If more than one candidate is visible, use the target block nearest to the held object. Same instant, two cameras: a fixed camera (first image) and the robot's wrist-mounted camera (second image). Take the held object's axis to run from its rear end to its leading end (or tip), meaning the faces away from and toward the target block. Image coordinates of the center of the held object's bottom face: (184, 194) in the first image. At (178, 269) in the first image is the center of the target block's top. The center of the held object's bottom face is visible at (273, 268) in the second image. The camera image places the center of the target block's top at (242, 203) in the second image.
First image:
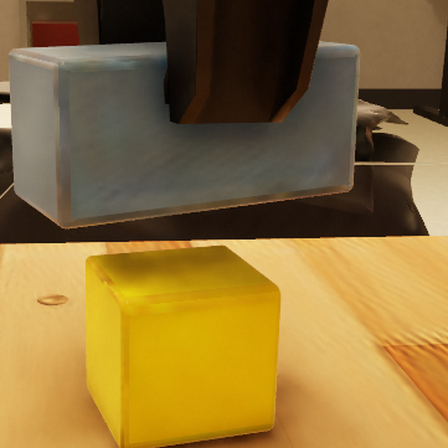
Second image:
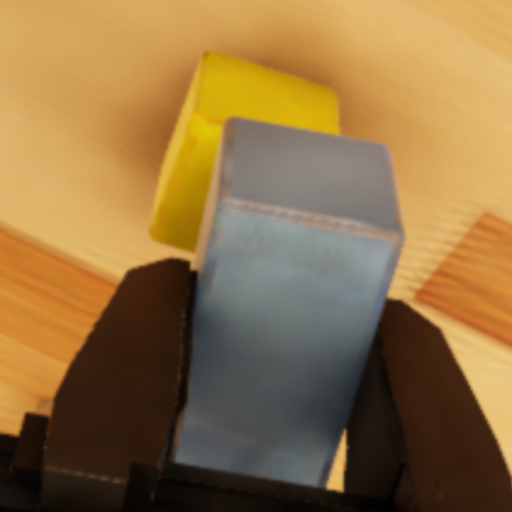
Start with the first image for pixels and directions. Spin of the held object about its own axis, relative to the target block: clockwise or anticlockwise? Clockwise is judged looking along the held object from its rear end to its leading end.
anticlockwise

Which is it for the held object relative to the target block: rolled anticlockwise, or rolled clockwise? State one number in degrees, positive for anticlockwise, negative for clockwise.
8

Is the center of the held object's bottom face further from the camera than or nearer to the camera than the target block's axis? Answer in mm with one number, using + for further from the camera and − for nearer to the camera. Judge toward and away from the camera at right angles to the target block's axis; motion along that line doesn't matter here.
8.5

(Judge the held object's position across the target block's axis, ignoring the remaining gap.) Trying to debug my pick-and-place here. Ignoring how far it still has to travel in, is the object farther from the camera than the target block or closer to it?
Farther

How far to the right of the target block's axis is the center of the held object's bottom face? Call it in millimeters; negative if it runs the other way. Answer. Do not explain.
0.8

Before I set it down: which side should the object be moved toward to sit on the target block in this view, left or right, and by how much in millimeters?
Left, 0.8 millimeters

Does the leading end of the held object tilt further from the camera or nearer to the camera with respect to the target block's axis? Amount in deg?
0 degrees

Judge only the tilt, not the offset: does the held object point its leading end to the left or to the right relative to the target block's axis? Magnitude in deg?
right, 1 degree
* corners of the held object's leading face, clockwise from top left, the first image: (12, 195), (276, 165), (356, 193), (61, 232)
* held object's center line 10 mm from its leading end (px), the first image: (184, 143)
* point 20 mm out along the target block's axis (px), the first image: (180, 166)
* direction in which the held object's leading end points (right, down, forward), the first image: [0.01, 0.96, 0.28]
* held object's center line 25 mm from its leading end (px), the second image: (272, 357)
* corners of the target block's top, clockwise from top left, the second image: (193, 113), (343, 161), (286, 286), (146, 242)
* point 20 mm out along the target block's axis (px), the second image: (237, 265)
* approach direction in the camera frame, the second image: [0.07, -0.49, 0.87]
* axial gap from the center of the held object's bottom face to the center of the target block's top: 12.6 mm
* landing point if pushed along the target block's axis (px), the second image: (274, 229)
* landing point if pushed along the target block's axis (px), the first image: (183, 255)

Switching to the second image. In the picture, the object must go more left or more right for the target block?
More left

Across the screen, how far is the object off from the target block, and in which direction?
6.5 mm to the right
